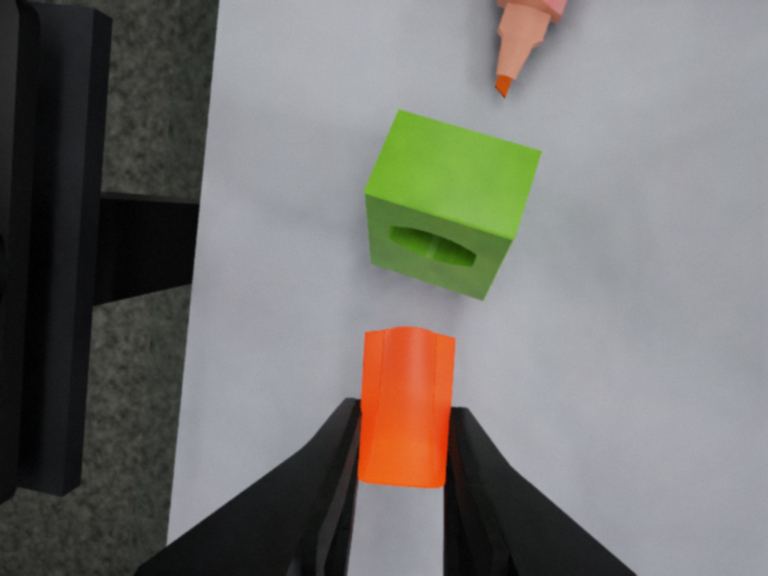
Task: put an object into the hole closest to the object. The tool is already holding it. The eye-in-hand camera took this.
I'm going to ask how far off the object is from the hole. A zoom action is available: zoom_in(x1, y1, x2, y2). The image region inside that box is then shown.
zoom_in(230, 216, 590, 576)
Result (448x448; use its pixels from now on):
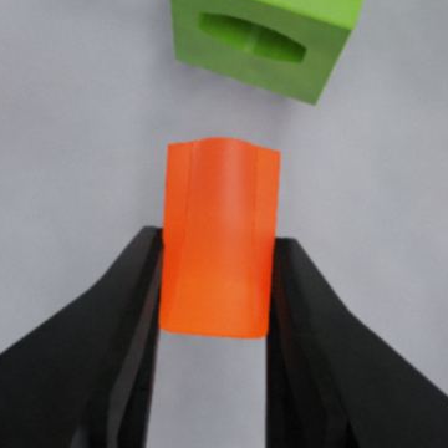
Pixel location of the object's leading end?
[225, 137]
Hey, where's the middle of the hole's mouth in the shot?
[250, 38]
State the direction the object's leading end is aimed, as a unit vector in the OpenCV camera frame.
[0.07, -1.00, 0.07]
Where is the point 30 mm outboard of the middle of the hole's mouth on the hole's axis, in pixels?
[207, 157]
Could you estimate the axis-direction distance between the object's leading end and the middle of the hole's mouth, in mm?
25 mm
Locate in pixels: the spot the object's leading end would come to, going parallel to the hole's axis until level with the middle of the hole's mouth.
[261, 36]
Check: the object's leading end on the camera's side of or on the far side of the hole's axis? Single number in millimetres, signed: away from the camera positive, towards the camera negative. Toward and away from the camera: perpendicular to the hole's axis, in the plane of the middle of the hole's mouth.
-3
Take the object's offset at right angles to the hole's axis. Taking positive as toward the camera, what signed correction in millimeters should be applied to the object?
-3 mm
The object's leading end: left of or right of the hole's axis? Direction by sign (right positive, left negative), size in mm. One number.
+2
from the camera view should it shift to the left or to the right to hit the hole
to the left
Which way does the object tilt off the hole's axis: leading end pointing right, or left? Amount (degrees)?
left, 16°
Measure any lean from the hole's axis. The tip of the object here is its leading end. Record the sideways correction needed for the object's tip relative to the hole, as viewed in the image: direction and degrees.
Right, 16°
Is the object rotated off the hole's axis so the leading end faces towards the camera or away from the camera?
towards
